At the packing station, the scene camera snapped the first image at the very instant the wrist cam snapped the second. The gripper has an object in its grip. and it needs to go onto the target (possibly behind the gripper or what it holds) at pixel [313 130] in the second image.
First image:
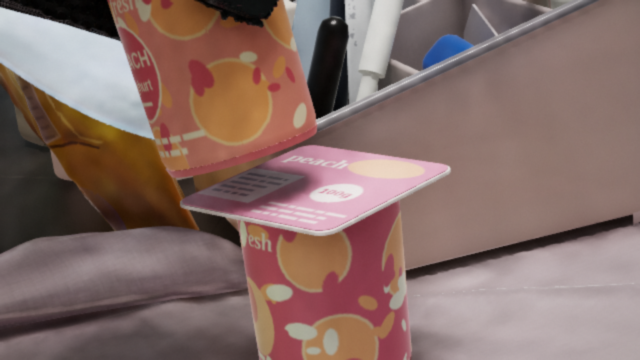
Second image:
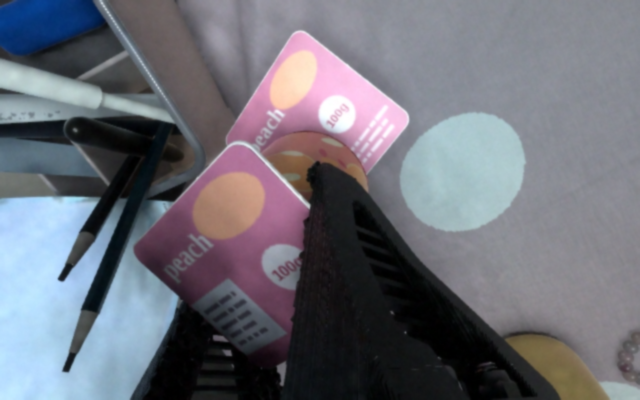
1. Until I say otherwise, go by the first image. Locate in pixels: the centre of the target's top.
x=315, y=183
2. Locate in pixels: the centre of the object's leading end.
x=243, y=153
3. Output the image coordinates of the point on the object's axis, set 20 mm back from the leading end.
x=224, y=90
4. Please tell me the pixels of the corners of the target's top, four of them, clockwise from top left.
x=172, y=201, x=307, y=142, x=458, y=165, x=325, y=233
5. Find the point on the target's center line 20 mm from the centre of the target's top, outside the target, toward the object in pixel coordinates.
x=308, y=121
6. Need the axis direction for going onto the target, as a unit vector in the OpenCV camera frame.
[0.11, 0.94, 0.31]
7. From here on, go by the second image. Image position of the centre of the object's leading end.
x=313, y=182
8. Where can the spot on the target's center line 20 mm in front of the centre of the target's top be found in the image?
x=306, y=137
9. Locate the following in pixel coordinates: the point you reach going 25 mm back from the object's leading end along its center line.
x=295, y=211
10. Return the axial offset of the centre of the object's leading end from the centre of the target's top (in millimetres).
12.3 mm
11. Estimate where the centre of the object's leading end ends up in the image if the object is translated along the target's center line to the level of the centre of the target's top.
x=317, y=175
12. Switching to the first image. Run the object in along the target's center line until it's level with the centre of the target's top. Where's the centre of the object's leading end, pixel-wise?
x=249, y=190
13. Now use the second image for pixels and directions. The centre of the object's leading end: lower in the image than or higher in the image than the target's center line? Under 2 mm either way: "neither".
Lower
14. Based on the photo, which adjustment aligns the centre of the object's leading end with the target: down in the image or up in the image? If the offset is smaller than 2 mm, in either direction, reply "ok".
Up
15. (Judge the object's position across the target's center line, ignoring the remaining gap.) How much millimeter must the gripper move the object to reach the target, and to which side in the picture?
1.9 mm to the left
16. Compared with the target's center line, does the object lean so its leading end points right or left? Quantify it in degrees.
Right, 8°
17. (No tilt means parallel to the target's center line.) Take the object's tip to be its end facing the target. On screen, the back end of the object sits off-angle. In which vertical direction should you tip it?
Up
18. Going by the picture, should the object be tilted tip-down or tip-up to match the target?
tip-down
